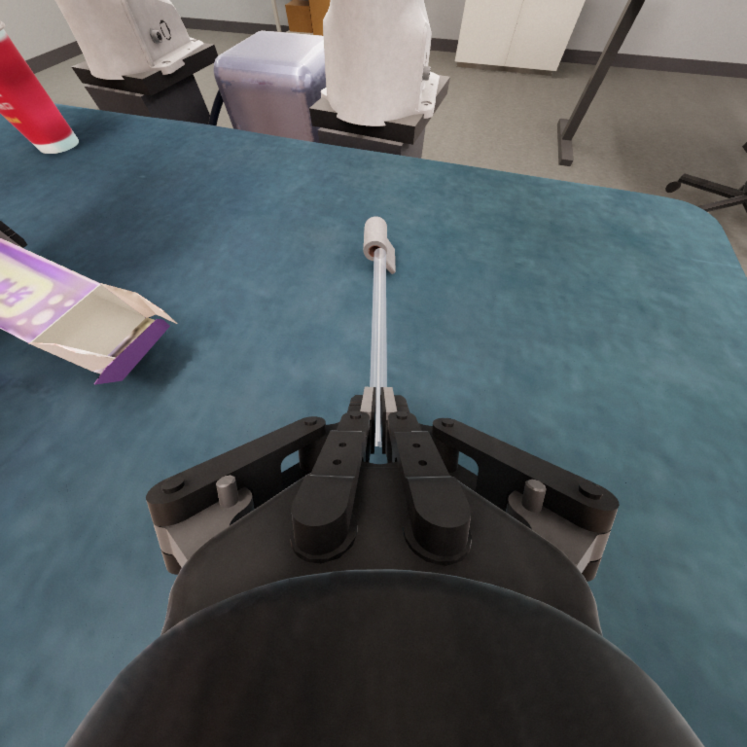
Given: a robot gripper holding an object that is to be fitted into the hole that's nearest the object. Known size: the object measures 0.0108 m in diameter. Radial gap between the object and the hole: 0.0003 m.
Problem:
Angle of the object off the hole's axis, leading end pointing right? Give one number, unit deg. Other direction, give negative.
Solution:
0

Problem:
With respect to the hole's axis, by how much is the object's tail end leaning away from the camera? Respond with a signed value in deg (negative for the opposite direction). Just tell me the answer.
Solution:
-6

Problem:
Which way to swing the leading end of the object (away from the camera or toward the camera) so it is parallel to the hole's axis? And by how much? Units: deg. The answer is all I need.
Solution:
toward, 6°

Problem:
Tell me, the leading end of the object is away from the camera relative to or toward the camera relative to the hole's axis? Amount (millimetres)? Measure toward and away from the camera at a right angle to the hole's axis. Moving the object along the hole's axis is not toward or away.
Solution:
away, 0.3 mm
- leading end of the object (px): (380, 253)
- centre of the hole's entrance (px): (375, 251)
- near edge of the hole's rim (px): (375, 246)
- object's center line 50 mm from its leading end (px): (379, 289)
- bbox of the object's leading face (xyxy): [374, 248, 385, 258]
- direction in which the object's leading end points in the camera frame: [0.02, -0.84, 0.55]
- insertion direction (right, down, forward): [0.02, -0.89, 0.46]
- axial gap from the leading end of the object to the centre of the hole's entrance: 2.3 mm
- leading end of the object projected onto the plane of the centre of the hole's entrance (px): (380, 251)
